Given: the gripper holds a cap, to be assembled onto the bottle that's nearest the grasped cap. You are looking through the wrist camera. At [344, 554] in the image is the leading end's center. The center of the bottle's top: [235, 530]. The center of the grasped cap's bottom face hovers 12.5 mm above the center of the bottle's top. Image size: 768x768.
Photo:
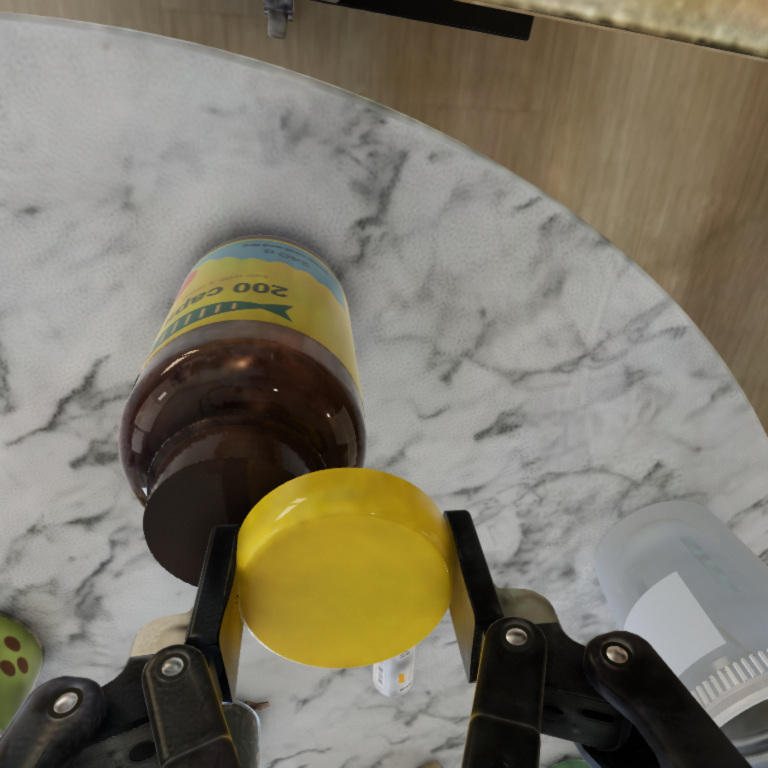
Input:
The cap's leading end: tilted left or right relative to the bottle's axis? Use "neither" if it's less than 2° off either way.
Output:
neither
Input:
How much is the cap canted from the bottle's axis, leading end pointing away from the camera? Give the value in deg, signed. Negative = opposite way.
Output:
0
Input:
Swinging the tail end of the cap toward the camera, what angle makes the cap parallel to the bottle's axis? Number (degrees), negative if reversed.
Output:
0
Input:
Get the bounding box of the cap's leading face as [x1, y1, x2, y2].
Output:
[235, 466, 449, 628]
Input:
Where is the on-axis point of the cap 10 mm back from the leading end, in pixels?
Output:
[345, 582]
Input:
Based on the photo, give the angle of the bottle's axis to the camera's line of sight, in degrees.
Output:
42
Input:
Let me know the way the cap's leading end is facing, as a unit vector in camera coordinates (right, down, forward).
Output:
[-0.10, -0.47, 0.88]
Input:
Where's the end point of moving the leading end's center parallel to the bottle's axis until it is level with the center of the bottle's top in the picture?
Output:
[341, 522]
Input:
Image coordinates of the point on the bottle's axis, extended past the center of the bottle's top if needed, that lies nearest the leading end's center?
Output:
[230, 562]
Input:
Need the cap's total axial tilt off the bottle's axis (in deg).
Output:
1
